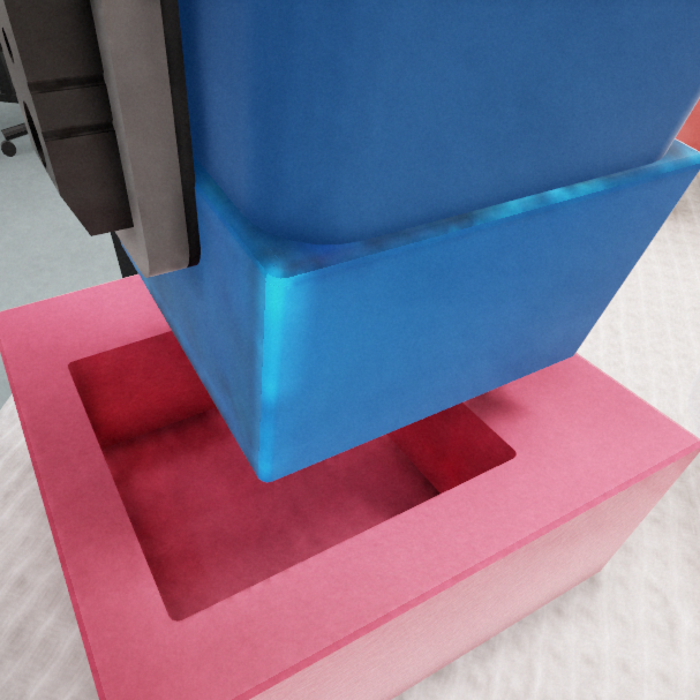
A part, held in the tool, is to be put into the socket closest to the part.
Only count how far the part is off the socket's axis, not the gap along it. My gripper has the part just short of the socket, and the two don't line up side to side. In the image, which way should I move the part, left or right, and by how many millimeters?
Left, 12.4 mm
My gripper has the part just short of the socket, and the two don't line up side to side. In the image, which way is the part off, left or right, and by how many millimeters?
Right, 12.4 mm
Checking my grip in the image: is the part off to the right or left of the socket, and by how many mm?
Right, 12.4 mm
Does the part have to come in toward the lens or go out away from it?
in
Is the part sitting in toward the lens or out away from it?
out
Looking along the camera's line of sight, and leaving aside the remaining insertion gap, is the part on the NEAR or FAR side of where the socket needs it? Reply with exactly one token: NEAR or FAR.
FAR
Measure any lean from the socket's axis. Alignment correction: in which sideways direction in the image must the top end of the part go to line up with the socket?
Left
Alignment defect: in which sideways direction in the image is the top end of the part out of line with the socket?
Right
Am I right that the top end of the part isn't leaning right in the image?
No
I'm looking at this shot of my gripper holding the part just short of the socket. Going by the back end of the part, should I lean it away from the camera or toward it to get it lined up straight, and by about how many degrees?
Away from the camera, 6°
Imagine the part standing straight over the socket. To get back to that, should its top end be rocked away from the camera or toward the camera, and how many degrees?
Away from the camera, 6 degrees.
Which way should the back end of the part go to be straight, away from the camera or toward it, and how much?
Away from the camera, 6 degrees.
